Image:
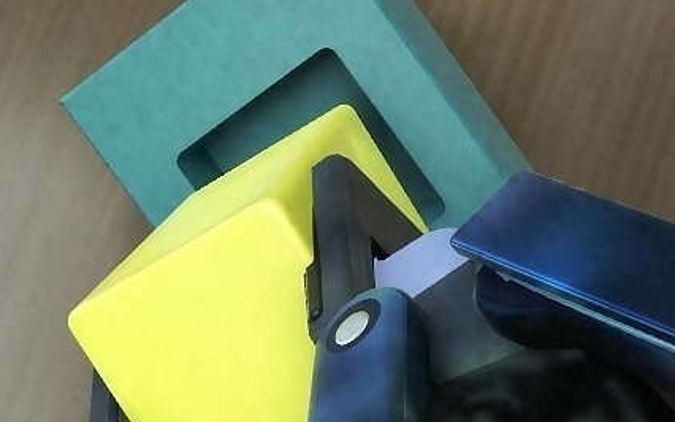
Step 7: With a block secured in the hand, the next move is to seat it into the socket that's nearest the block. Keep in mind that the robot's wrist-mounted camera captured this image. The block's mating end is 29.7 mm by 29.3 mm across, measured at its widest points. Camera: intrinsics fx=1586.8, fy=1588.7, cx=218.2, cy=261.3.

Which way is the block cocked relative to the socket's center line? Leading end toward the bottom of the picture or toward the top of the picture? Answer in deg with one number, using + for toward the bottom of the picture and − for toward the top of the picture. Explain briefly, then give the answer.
Leading end at (317, 235)
50 mm back along its center line: (248, 344)
If it were straight, that would be at (246, 337)
The difference has a component of 6.9 px toward the bottom of the picture
At about 8.08 px/mm, that's 6.9 / 8.08 = 0.9 mm
Its back end leans asin(0.9 / 50) = 1° that way, so its leading end points toward the top of the picture
=> -1
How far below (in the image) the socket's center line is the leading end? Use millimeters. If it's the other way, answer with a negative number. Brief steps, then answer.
Leading end at (317, 235), socket at (308, 184)
Gap along the axis ≈ 11.0 mm
Pushed straight in, it lands at (329, 218)
Its miss has a component of 32.8 px toward the bottom of the picture
Scale that way ≈ 6.35 px/mm
Offset = 32.8 / 6.35 = 5.2 mm
=> 5.2
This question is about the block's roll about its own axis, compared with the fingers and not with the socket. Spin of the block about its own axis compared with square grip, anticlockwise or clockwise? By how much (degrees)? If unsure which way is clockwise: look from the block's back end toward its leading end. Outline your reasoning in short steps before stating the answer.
Across its leading end, its midline runs from (264, 150) to (370, 319)
Square in the fingers, that would run from (255, 156) to (379, 313)
So it's rolled about 6° clockwise
=> 6° clockwise
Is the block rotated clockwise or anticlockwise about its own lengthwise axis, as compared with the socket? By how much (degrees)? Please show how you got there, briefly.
Across its leading end, its midline runs from (264, 150) to (370, 319)
Matched to the socket, that would run from (257, 154) to (376, 315)
So it's rolled about 5° clockwise
=> 5° clockwise
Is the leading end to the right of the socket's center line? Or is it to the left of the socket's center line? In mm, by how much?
3.3 mm right
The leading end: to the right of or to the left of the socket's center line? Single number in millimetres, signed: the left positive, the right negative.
-3.3
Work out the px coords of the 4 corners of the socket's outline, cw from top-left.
(171, 158), (328, 42), (450, 210), (289, 318)
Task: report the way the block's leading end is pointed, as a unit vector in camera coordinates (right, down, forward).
[0.22, -0.27, 0.94]
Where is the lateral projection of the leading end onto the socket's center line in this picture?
(295, 199)
